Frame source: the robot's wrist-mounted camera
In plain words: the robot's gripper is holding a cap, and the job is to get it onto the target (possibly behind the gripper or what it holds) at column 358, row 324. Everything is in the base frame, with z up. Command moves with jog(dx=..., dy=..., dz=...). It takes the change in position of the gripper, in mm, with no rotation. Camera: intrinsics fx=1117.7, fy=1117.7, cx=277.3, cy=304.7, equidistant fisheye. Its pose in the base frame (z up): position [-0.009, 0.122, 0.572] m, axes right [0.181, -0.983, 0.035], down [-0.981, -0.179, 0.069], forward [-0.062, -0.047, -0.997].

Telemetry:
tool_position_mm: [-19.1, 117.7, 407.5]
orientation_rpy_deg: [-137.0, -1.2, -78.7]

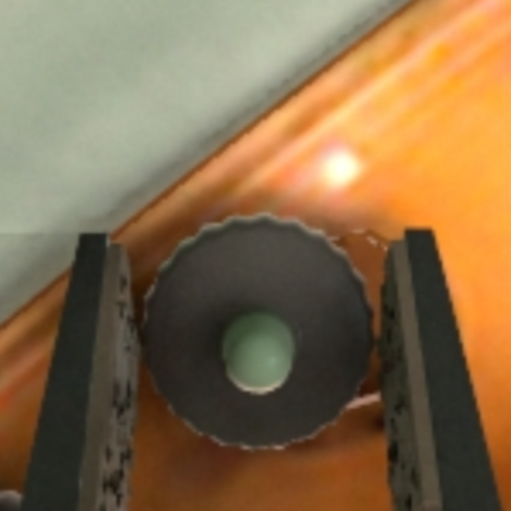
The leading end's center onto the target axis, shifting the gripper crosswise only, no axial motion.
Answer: jog(dx=2.9, dy=-15.8, dz=0.0)

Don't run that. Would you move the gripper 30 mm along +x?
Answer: jog(dx=30.0, dy=0.0, dz=0.0)
